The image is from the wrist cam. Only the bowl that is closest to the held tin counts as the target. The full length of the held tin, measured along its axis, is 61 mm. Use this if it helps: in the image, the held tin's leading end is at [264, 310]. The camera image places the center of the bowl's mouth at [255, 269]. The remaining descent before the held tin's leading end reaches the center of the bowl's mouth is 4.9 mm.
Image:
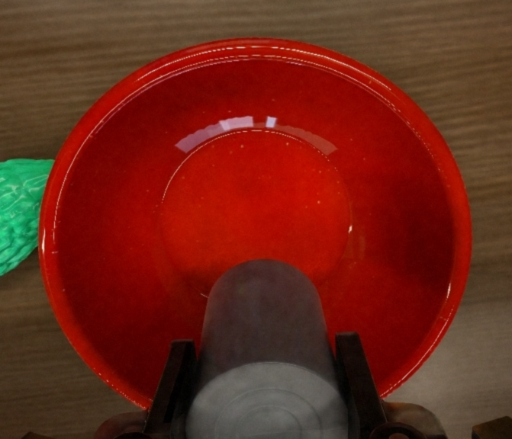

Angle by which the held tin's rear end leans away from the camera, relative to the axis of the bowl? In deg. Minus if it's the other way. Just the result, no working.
1

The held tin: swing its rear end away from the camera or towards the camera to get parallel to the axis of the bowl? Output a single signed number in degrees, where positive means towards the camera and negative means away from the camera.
1

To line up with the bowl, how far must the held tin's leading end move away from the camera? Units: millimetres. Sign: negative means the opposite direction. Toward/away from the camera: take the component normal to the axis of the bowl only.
-15

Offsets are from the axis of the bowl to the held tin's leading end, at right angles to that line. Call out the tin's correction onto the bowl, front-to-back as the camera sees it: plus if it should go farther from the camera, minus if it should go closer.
-15 mm
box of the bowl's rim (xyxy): [52, 57, 458, 429]
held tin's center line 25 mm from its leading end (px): [265, 350]
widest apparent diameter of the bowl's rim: 407 px
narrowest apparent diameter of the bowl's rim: 371 px
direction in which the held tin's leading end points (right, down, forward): [0.00, -0.34, 0.94]
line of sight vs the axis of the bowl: 25°
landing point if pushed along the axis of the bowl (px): [264, 304]
